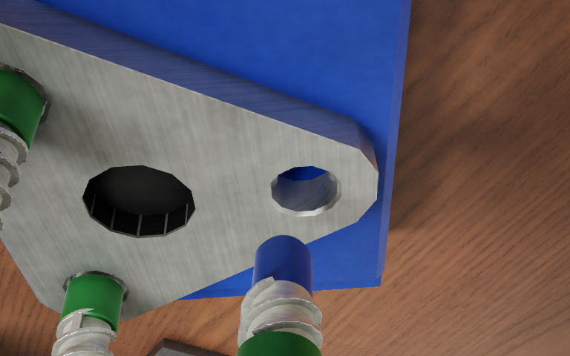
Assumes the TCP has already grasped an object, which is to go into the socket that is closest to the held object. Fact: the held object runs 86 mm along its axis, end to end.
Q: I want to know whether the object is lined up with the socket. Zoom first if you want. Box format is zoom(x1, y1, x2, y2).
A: zoom(130, 56, 430, 356)
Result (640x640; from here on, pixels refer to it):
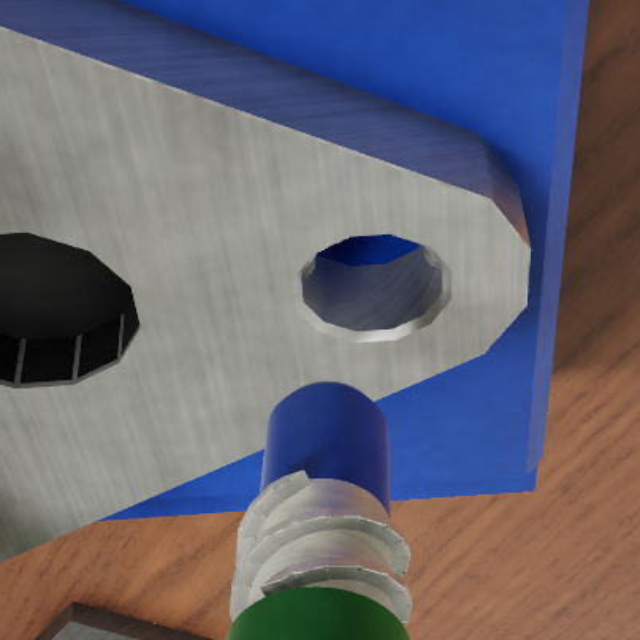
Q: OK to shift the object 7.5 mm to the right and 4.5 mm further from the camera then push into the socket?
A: No. Tilt the object's rear end 3° to the right and 14° further from the camera, pivoting on its leading end. Then make that move, and guide it straight in.
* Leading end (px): [328, 418]
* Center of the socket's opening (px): [373, 290]
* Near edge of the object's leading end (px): [325, 375]
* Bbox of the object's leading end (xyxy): [274, 375, 382, 459]
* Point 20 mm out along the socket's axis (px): [382, 398]
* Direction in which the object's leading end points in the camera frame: [0.02, -0.54, 0.84]
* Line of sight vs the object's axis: 39°
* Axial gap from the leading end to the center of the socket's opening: 26.2 mm
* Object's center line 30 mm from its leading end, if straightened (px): [339, 626]
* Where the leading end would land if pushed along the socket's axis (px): [320, 273]
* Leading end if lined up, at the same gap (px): [386, 435]
